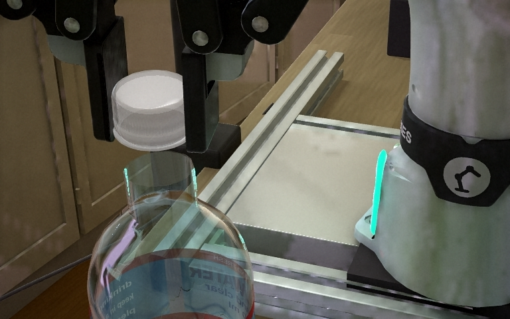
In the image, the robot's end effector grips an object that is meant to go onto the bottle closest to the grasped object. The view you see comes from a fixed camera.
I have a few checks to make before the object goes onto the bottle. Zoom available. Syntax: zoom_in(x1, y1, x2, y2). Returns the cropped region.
zoom_in(50, 70, 220, 240)
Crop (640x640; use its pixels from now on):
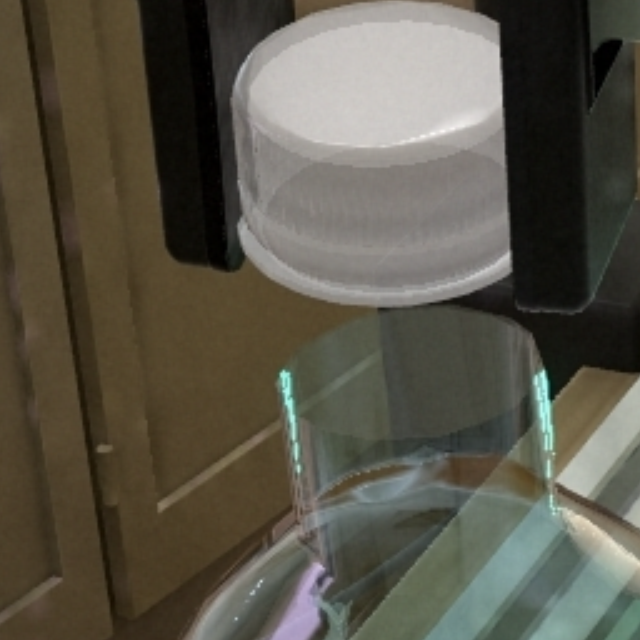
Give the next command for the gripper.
Tilt the object's upper end 7 degrees further from the camera, pivoting on its bottom. Then guide it straight on.
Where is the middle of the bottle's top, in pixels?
[411, 369]
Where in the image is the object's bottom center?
[397, 214]
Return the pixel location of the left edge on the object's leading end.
[237, 228]
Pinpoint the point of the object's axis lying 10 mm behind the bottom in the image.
[389, 120]
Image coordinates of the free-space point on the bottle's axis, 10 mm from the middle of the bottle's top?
[401, 275]
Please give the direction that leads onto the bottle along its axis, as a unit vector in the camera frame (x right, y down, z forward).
[0.03, 0.87, 0.50]
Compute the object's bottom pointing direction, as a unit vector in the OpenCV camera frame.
[0.00, 0.80, 0.60]
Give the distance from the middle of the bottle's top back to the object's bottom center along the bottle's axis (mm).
16.2
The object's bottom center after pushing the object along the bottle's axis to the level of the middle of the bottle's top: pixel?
[413, 370]
